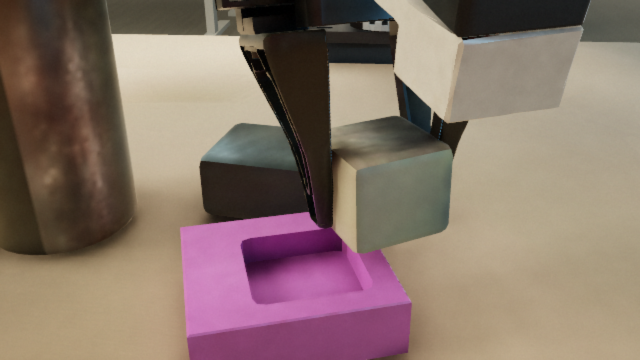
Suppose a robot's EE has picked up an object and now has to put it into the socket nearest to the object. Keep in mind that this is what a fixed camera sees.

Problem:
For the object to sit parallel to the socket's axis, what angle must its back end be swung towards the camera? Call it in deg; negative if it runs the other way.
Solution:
0
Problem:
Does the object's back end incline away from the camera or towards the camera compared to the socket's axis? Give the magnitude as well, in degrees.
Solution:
0 deg
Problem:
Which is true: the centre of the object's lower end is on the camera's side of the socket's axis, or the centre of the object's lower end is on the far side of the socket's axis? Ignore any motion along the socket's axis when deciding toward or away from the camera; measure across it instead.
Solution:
Far side
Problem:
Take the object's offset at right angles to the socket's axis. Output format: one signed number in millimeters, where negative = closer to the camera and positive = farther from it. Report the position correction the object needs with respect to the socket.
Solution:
-8.2
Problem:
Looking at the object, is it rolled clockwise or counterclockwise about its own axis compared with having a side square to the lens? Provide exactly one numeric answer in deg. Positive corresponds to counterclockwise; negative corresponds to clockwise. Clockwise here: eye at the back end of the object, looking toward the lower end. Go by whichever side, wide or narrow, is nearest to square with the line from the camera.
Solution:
+29
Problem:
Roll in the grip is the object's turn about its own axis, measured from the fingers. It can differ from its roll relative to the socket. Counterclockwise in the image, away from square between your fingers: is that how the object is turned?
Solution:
Yes
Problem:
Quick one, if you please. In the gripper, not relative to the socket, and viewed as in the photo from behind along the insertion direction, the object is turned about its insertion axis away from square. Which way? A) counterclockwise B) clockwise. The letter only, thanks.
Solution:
A
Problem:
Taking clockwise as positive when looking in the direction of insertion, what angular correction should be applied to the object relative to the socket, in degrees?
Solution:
10°
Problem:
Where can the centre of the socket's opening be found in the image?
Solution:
[303, 262]
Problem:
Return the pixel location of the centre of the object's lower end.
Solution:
[378, 221]
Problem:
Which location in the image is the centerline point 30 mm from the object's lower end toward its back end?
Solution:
[379, 150]
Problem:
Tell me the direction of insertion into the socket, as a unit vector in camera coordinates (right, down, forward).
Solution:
[0.01, 0.89, 0.45]
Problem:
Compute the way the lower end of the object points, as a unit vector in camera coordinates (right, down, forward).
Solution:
[0.03, 0.90, 0.44]
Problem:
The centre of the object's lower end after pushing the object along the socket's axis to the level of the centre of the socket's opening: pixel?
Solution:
[377, 251]
